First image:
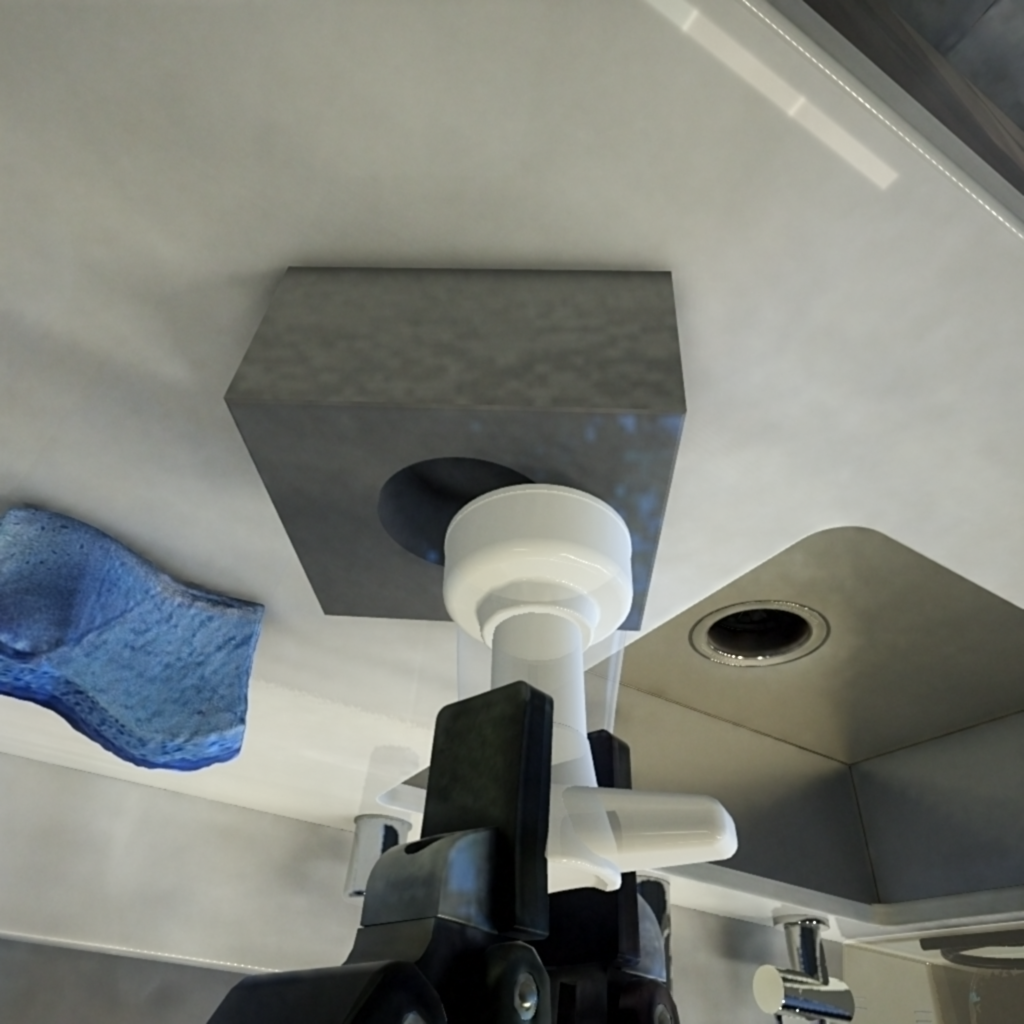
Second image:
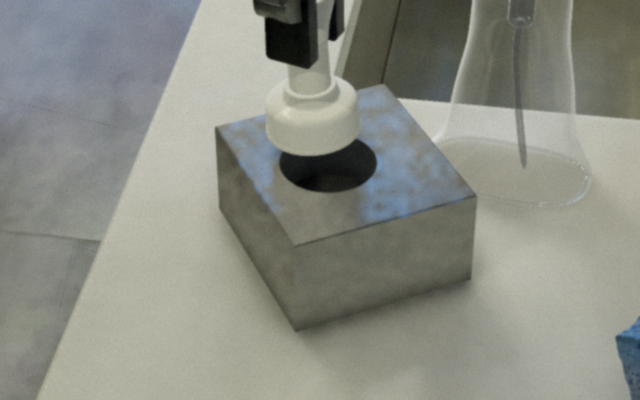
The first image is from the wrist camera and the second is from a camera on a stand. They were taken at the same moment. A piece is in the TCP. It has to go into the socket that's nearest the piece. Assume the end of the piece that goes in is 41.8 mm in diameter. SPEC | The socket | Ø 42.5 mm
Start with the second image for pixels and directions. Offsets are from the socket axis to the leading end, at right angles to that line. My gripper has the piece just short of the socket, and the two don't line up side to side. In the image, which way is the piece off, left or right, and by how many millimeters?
Left, 6.3 mm

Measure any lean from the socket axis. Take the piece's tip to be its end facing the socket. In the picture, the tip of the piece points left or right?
right

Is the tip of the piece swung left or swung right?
It's swung right.

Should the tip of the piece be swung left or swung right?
It should be swung left.

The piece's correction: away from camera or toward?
Toward the camera.

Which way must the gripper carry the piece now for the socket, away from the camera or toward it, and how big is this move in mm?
Toward the camera, 15.6 mm.

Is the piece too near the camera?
No
